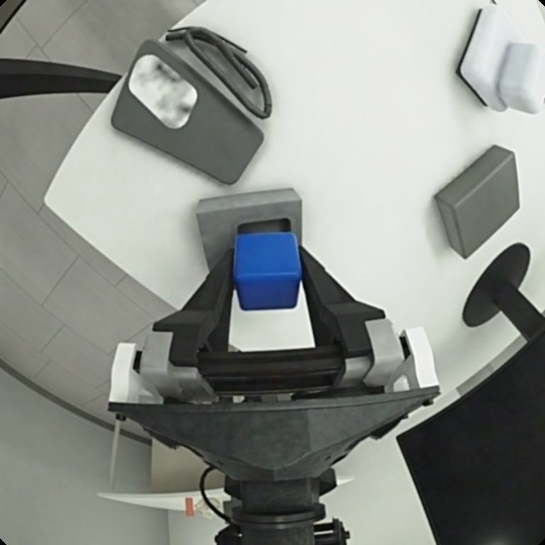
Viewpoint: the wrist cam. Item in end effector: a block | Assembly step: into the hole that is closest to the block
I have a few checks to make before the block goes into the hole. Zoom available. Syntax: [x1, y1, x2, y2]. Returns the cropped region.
[160, 150, 310, 300]
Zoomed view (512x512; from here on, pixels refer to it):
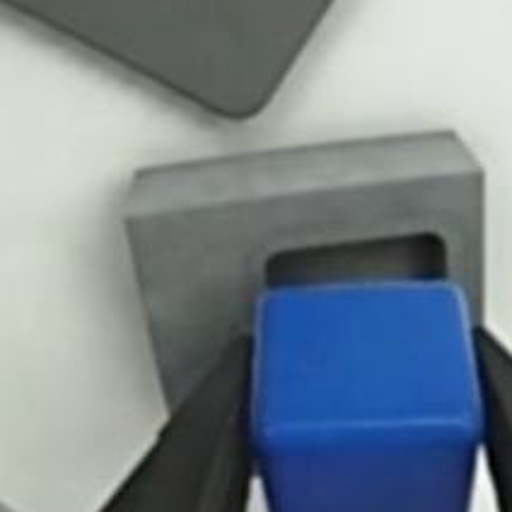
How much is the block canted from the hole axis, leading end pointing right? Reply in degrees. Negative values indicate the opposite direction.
9
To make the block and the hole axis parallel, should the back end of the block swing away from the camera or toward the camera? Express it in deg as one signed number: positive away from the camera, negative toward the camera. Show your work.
Leading end at [361, 346]
30 mm back along its center line: [367, 459]
If it were straight, that would be at [385, 428]
The difference has a component of 28.5 px away from the camera
At about 4.12 px/mm, that's 28.5 / 4.12 = 6.9 mm
Its back end leans asin(6.9 / 30) = 13° that way, so its leading end points toward the camera
Answer: -13
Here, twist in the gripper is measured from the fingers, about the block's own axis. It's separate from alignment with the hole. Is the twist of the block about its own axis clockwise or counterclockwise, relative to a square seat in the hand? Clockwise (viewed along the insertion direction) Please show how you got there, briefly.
Across its leading end, its midline runs from [271, 350] to [451, 342]
Square in the fingers, that would run from [272, 352] to [451, 340]
So it's rolled about 2° clockwise
Answer: Clockwise
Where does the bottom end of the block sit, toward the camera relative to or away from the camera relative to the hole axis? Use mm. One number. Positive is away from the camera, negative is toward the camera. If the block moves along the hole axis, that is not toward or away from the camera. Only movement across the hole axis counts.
-4.7
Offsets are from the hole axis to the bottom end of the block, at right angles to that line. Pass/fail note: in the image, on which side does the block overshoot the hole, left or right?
Left
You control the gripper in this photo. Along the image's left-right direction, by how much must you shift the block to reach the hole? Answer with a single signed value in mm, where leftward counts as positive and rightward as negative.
-1.3 mm
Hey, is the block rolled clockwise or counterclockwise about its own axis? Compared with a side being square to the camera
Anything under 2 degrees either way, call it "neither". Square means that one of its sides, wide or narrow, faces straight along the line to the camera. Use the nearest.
neither
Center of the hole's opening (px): [361, 321]
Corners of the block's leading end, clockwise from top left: [262, 284], [456, 276], [447, 400], [280, 407]
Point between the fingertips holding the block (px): [364, 374]
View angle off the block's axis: 47 degrees
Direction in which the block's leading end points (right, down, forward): [-0.05, -0.78, 0.63]
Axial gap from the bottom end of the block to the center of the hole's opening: 18.1 mm
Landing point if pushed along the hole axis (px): [350, 306]
